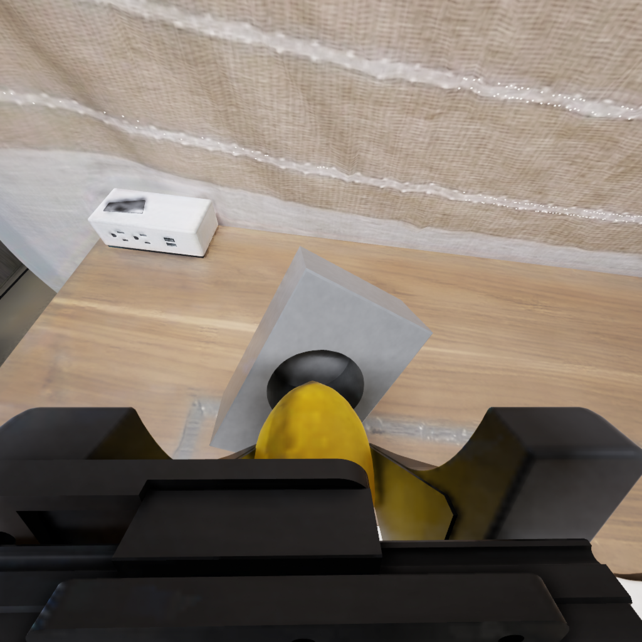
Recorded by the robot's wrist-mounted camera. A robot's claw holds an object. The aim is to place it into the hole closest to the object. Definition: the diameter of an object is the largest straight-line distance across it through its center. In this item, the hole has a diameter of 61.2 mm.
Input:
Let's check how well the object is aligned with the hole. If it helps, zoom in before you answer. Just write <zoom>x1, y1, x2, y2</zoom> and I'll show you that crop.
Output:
<zoom>200, 270, 450, 520</zoom>
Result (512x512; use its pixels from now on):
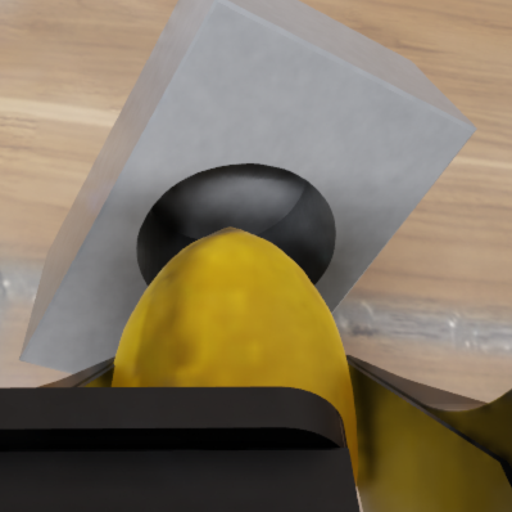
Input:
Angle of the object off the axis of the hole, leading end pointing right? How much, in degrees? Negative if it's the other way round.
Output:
+8
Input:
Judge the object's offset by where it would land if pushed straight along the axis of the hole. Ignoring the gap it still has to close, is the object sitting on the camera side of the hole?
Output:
Yes
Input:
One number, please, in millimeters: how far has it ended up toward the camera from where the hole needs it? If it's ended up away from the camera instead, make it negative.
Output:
+10.3 mm
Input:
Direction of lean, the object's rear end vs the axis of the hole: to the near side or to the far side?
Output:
Far side
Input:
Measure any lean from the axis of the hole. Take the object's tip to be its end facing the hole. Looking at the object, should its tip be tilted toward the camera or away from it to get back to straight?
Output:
away
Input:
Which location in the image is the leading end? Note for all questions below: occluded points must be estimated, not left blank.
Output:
(230,228)
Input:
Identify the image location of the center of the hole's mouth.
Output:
(238,248)
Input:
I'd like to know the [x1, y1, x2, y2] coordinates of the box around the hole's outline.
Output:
[136, 164, 335, 321]
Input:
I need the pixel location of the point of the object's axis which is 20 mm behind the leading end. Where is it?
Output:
(230,295)
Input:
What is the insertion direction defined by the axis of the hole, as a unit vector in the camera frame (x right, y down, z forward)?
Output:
[-0.12, -0.45, 0.89]
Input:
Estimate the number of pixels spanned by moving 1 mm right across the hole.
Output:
3.3
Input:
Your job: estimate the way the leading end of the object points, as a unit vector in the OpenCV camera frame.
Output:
[-0.02, -0.76, 0.64]
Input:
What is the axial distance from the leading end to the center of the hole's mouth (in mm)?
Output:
2.7
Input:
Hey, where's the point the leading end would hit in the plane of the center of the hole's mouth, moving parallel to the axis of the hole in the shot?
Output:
(229,222)
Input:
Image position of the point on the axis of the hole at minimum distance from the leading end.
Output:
(239,254)
